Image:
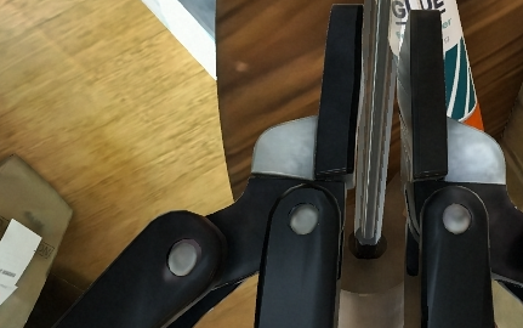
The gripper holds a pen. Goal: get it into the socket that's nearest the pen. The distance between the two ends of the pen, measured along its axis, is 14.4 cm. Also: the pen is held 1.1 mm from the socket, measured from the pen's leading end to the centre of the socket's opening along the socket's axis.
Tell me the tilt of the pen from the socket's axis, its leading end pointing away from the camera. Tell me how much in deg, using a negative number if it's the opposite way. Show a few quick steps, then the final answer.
If it were straight, the pen would be seen about 40° from end-on
It's seen about 33° from end-on
Its rear end leans 40 - 33 = 7° closer to the camera, so its leading end points farther from the camera
Answer: 7
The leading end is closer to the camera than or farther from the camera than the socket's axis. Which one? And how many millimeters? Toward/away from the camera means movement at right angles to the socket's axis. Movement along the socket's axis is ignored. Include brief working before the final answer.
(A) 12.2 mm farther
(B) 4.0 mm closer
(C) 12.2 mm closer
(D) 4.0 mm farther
Leading end at [366, 250], socket at [366, 243]
Gap along the axis ≈ 1.1 mm
Pushed straight in, it lands at [366, 252]
Its miss has a component of 9.4 px closer to the camera
Scale that way ≈ 2.34 px/mm
Offset = 9.4 / 2.34 = 4.0 mm
Answer: B
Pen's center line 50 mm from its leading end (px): [374, 147]
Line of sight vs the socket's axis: 40°
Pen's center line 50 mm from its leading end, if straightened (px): [374, 134]
